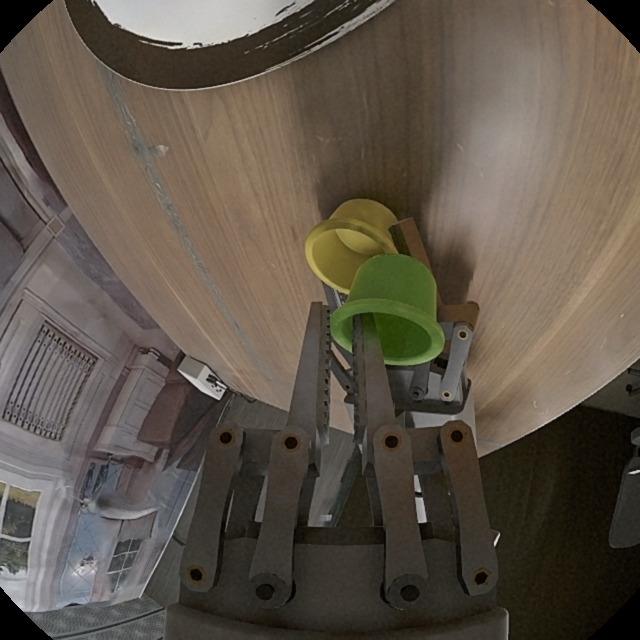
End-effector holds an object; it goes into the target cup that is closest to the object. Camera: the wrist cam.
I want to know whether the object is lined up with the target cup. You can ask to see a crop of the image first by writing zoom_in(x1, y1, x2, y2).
zoom_in(220, 100, 530, 410)
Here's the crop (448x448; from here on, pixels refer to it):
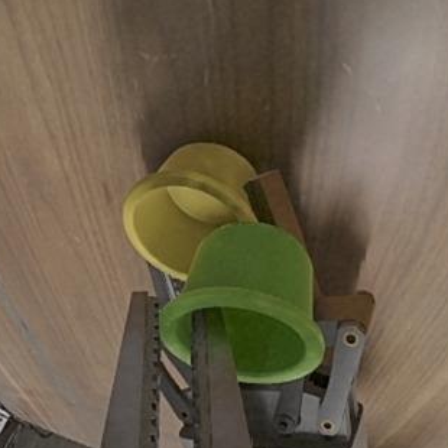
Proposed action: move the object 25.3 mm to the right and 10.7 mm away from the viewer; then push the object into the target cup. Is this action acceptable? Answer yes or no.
No. That move goes the wrong way. Swing the object's back end 5 degrees to the left and 3 degrees toward the viewer, pivoting on its leading end. Move the object 25.3 mm to the left and 10.7 mm away from the viewer. Then push it straight in.
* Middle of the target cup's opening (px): [187, 235]
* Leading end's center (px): [254, 259]
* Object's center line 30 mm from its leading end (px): [241, 335]
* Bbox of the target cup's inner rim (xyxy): [133, 186, 246, 277]
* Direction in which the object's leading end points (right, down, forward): [0.28, -0.83, 0.48]
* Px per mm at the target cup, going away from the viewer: 1.8
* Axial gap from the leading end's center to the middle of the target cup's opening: 9.2 mm
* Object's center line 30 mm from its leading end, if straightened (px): [233, 329]
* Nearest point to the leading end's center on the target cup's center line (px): [180, 252]
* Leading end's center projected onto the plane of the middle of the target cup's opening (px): [260, 241]
